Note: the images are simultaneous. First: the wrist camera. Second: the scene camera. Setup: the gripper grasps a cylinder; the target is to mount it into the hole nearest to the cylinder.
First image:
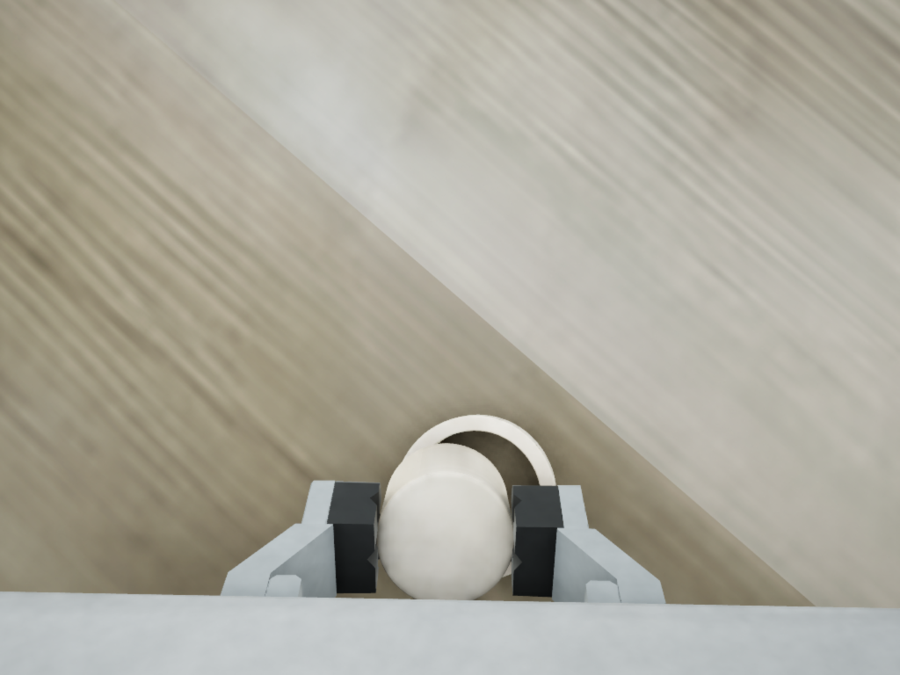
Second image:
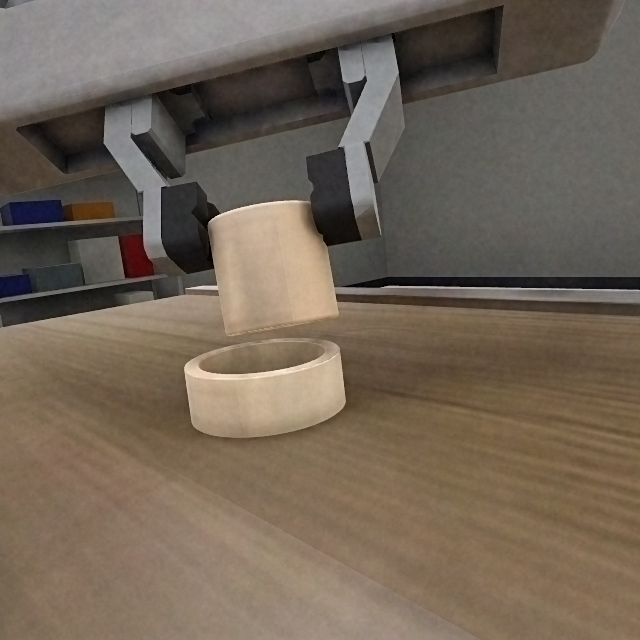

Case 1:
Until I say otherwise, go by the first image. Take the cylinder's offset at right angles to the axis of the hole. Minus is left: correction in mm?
6 mm
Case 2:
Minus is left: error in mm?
-6 mm
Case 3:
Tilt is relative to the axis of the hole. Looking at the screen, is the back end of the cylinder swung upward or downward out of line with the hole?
downward
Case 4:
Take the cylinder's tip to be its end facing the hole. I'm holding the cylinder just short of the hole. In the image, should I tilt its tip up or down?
Down
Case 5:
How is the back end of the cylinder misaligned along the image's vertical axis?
Tilted down
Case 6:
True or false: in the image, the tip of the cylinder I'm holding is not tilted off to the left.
False
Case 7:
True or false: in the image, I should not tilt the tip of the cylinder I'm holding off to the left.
True
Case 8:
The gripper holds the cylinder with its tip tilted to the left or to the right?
The tip is tilted to the left.
